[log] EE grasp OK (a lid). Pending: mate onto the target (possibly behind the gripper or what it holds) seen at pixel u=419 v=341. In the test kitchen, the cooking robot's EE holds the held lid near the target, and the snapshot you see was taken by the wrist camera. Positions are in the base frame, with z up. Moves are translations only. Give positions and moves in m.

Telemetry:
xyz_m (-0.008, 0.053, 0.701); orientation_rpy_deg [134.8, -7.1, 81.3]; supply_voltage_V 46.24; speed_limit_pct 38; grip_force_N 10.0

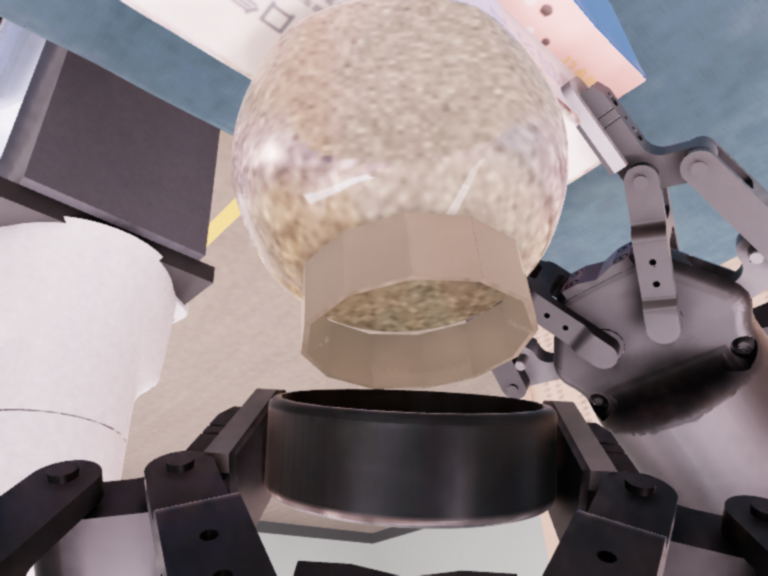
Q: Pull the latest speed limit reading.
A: 38%

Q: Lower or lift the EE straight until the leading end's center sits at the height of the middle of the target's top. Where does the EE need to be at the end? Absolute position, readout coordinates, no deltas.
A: (-0.008, 0.053, 0.686)
